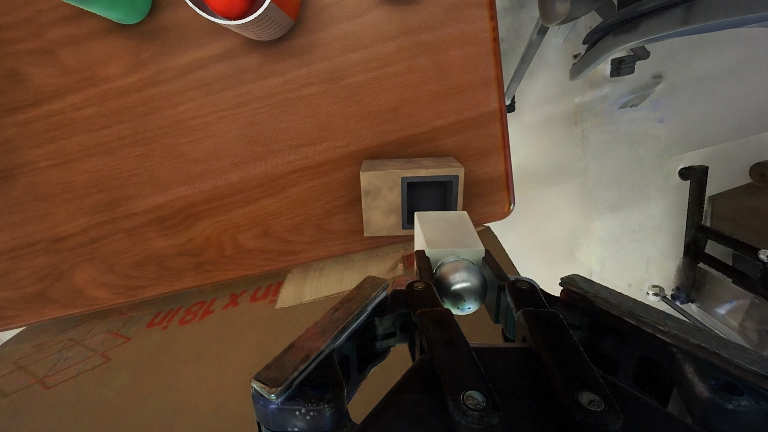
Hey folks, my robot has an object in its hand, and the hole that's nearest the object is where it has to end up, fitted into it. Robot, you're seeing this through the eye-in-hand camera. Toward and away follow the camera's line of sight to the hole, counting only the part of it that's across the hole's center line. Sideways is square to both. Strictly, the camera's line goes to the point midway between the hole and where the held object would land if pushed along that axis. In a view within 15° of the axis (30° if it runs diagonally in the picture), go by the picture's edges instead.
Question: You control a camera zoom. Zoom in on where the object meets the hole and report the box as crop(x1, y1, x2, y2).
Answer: crop(300, 150, 500, 350)
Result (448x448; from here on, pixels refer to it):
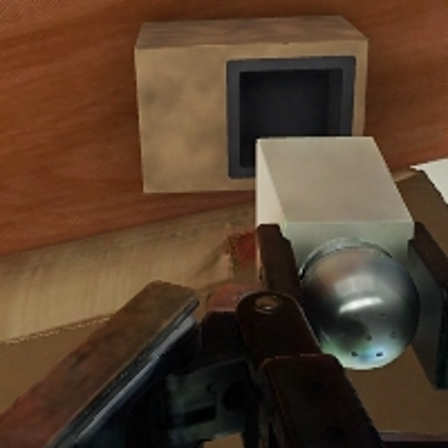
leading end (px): (313,190)
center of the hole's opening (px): (290,119)
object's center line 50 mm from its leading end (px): (341,266)
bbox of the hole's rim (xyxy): [238, 67, 343, 167]
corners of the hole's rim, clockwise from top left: (238,71), (343,67), (338,164), (239,167)
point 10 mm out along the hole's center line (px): (294,128)
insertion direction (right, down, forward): [0.00, -0.36, 0.93]
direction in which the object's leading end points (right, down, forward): [0.04, -0.30, 0.95]
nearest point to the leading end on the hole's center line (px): (306,156)
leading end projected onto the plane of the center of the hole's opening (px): (296,149)

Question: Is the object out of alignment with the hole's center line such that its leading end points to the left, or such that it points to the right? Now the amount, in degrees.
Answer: right, 1°

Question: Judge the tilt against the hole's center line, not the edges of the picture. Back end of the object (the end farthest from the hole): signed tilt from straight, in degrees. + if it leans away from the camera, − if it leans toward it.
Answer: -4°

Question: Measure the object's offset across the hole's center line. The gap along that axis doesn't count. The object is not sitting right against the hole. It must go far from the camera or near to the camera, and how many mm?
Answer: Near to the camera, by 11.6 mm.

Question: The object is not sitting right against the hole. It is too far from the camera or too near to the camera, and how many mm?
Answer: Too far from the camera, by 11.6 mm.

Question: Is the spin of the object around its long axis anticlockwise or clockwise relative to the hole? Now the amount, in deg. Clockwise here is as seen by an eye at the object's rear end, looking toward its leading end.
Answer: 0°
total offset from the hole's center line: 11.8 mm
